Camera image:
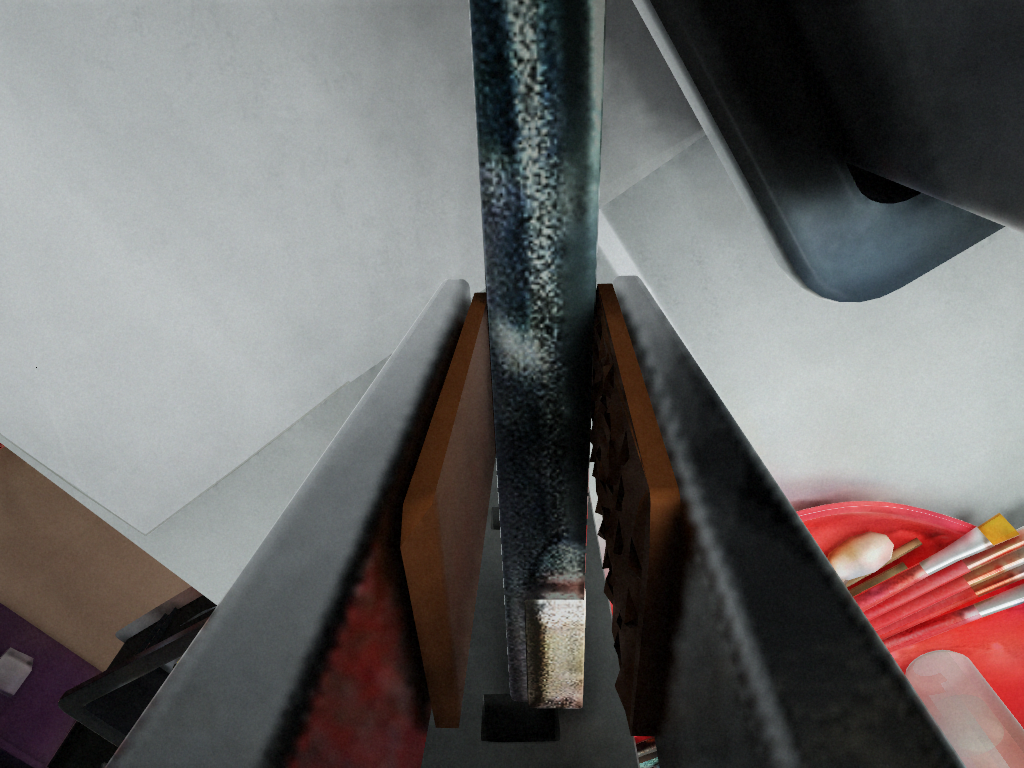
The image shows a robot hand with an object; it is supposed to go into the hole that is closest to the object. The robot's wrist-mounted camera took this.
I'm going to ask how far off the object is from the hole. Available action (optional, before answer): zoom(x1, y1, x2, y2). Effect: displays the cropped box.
zoom(380, 448, 700, 768)
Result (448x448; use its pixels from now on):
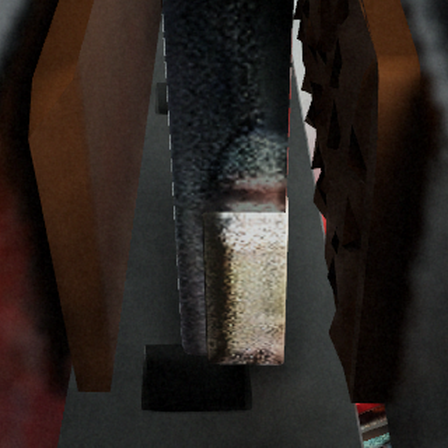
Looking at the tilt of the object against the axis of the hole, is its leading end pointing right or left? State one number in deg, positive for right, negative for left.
0
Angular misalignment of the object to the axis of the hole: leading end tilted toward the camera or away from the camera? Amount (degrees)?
0°
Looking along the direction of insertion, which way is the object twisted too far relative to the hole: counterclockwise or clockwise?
clockwise
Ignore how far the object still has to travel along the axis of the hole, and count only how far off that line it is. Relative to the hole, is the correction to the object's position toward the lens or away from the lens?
Toward the lens
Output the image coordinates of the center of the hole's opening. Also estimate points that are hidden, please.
[196, 376]
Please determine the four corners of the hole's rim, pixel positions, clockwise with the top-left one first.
[144, 344], [248, 342], [253, 410], [140, 412]
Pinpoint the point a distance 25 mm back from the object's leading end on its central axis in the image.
[232, 207]
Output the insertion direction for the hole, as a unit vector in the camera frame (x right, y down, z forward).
[0.03, 0.88, 0.46]
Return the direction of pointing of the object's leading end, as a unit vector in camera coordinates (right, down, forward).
[0.03, 0.89, 0.46]
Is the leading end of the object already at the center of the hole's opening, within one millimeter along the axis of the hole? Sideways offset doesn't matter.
Yes
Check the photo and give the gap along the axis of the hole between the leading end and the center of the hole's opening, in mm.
0.6
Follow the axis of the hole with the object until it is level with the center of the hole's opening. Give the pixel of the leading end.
[234, 342]
